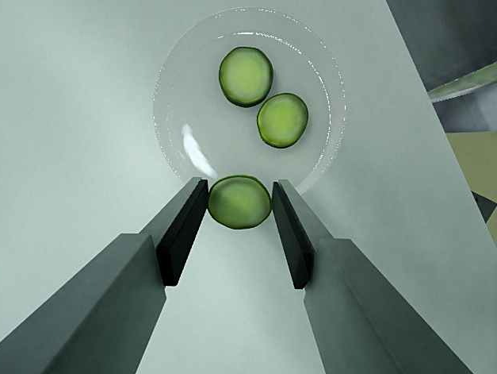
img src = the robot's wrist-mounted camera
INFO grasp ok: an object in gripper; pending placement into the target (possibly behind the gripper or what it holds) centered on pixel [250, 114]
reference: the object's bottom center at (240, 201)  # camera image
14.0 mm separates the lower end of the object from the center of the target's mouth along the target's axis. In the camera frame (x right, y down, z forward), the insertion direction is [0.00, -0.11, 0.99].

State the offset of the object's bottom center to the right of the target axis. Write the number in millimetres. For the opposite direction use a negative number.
-5.0

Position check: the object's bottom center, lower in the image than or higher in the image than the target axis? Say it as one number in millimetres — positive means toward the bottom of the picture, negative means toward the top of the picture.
45.2

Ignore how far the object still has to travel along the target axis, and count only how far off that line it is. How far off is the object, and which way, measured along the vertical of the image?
45.2 mm toward the bottom

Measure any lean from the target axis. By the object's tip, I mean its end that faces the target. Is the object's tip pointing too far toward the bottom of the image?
No

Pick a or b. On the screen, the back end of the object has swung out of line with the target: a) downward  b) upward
a
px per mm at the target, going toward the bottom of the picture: 1.9
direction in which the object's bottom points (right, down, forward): [0.01, -0.49, 0.87]
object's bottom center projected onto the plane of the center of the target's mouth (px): (241, 197)
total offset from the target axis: 45.5 mm
